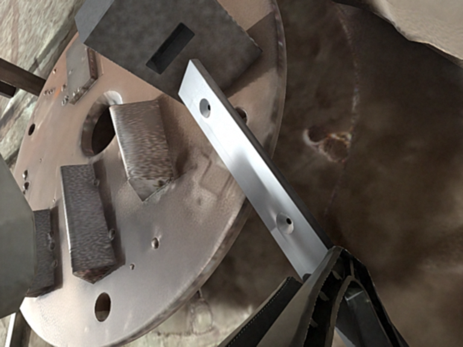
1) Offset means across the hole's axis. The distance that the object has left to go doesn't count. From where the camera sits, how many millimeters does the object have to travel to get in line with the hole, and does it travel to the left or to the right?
1 mm, to the left
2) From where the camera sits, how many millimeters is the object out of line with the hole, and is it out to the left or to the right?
1 mm, to the right
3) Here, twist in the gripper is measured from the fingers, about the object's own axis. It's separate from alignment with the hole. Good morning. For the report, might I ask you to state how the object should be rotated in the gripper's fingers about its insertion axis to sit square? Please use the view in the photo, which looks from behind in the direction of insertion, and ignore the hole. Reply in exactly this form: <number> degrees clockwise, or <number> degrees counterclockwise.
15 degrees clockwise
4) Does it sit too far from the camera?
Yes.
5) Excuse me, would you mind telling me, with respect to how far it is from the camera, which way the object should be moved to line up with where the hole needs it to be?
Nearer the camera
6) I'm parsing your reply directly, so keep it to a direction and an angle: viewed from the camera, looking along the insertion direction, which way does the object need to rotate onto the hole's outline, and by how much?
clockwise 30°
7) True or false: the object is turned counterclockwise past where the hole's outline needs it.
True
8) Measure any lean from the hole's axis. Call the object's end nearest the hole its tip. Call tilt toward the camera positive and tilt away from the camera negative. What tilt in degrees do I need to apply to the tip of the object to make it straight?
-14°
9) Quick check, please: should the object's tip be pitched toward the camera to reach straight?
No
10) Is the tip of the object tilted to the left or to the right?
The tip is tilted to the left.
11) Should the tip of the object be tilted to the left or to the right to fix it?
The tip should be tilted to the right.
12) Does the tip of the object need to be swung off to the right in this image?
Yes.
